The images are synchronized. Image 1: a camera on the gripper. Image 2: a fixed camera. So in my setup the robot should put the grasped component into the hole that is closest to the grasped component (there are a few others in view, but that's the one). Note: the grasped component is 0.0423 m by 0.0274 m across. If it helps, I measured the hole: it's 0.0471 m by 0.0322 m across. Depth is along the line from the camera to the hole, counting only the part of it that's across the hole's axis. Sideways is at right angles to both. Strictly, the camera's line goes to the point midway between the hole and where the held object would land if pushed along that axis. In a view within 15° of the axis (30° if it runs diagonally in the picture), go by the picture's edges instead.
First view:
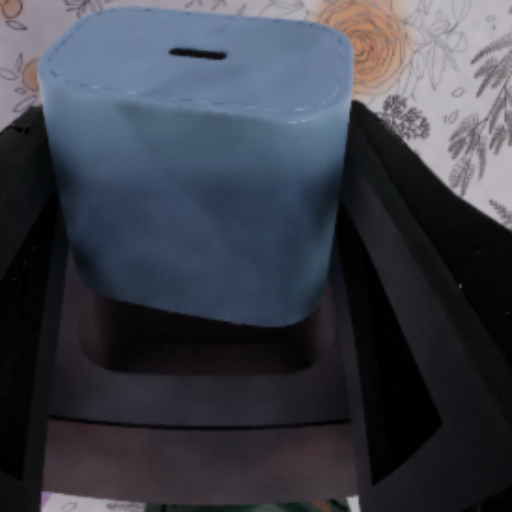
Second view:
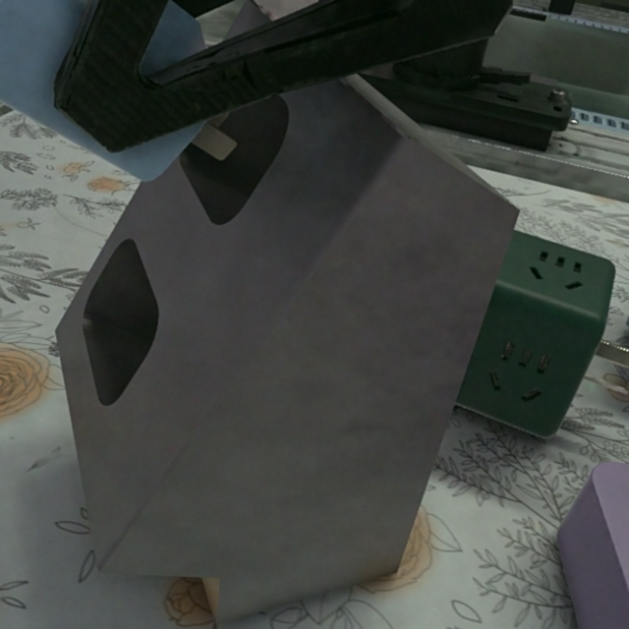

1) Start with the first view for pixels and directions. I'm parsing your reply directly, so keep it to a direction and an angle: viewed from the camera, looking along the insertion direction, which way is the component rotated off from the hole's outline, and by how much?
clockwise 13°
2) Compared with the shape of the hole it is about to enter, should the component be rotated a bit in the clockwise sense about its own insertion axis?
No
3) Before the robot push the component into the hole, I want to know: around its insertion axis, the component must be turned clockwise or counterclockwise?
Counterclockwise
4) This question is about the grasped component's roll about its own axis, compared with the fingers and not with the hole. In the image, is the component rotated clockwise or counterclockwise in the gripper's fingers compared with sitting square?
clockwise
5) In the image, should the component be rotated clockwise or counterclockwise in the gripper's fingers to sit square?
counterclockwise
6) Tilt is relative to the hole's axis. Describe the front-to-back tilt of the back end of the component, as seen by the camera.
Leaning toward the camera
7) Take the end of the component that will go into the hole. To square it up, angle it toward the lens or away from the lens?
Toward the lens
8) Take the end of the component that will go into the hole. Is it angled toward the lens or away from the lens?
Away from the lens
